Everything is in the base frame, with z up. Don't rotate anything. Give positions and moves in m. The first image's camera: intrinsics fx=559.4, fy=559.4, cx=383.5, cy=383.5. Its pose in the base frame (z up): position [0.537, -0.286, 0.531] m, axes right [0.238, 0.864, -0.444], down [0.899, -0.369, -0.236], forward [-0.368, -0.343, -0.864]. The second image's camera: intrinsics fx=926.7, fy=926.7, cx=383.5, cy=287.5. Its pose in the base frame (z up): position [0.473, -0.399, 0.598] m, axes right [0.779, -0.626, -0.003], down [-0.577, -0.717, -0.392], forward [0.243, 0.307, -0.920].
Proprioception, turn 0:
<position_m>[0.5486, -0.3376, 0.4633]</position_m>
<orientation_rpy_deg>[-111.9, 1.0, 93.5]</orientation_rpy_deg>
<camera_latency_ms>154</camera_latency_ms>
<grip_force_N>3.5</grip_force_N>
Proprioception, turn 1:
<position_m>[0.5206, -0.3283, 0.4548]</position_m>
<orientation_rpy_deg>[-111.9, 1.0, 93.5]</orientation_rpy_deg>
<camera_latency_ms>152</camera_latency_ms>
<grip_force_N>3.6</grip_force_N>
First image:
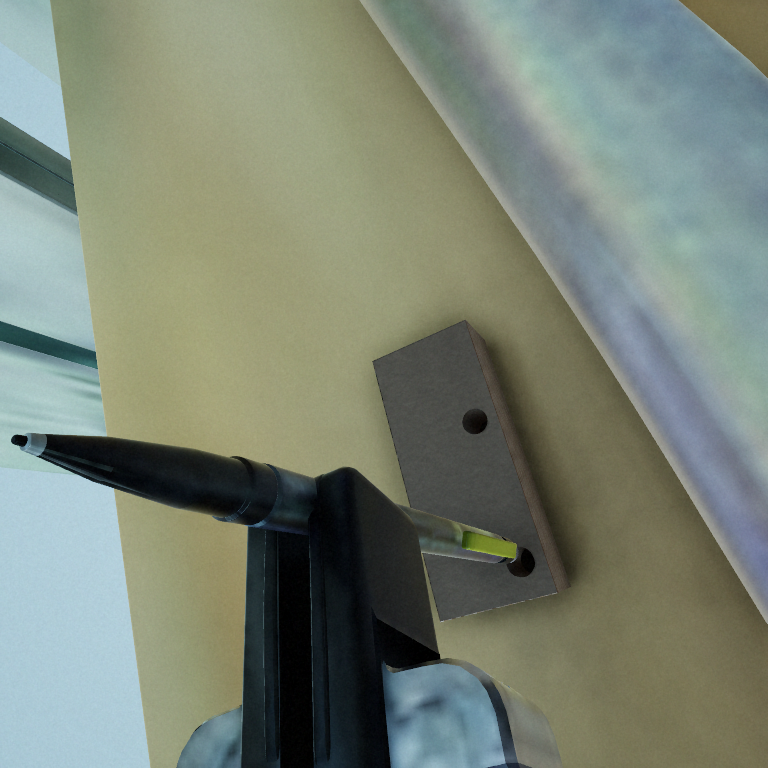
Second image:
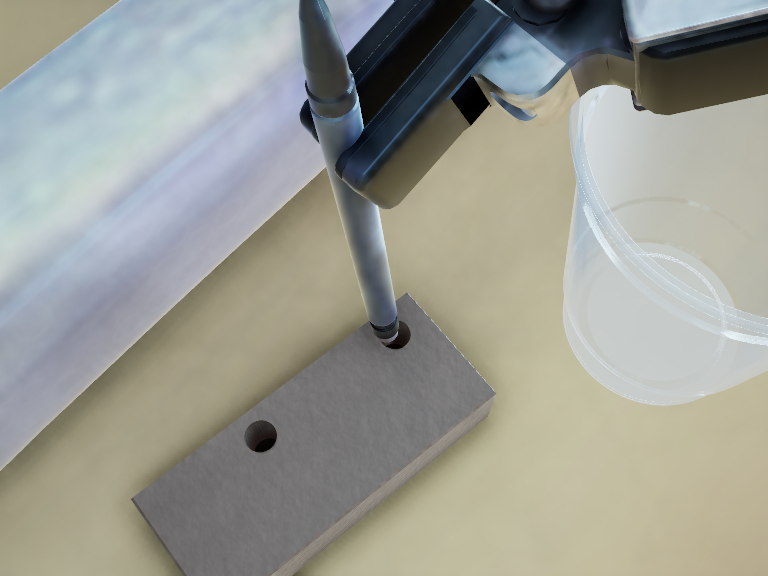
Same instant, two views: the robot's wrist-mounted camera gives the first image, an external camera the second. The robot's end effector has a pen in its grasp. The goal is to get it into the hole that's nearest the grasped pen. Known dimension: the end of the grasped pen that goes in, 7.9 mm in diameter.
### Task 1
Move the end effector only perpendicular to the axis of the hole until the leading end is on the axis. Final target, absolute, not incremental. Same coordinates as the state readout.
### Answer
[0.5240, -0.3278, 0.4548]
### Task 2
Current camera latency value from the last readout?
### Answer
152 ms
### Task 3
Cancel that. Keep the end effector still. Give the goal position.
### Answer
[0.5206, -0.3283, 0.4548]
